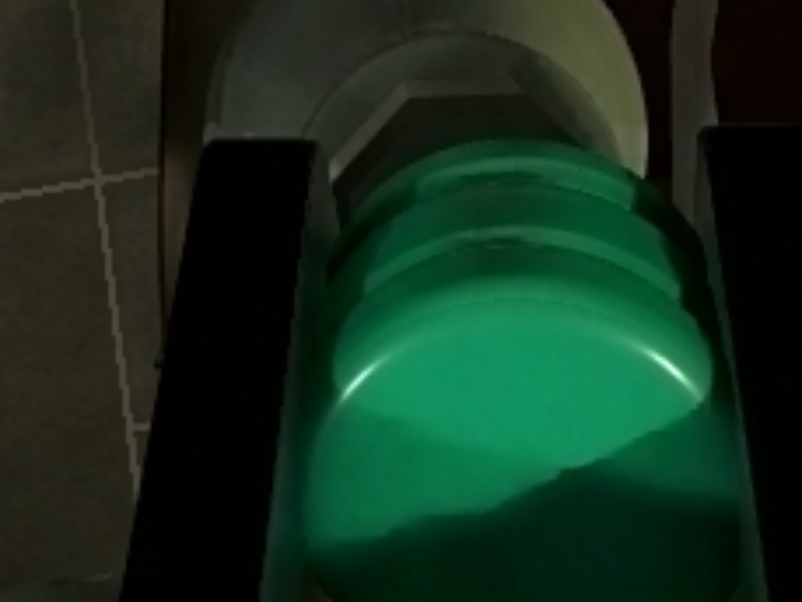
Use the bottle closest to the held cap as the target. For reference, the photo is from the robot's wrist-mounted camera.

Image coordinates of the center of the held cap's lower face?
x=519, y=321
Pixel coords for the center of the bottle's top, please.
x=473, y=244
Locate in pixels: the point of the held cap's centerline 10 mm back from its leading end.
x=521, y=427
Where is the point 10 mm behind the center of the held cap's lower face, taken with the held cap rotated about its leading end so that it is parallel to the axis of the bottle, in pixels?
x=537, y=363
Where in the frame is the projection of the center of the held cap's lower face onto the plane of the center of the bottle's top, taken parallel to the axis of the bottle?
x=511, y=303
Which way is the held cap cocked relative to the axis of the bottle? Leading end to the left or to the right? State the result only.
right
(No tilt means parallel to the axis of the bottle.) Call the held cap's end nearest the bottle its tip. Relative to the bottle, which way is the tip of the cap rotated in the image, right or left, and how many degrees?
Right, 5 degrees
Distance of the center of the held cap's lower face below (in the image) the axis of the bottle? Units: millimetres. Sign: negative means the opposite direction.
3.8
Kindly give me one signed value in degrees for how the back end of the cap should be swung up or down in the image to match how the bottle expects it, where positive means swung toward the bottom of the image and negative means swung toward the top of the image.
-21°
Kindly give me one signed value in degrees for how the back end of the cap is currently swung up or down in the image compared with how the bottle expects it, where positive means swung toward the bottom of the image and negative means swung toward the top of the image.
+21°
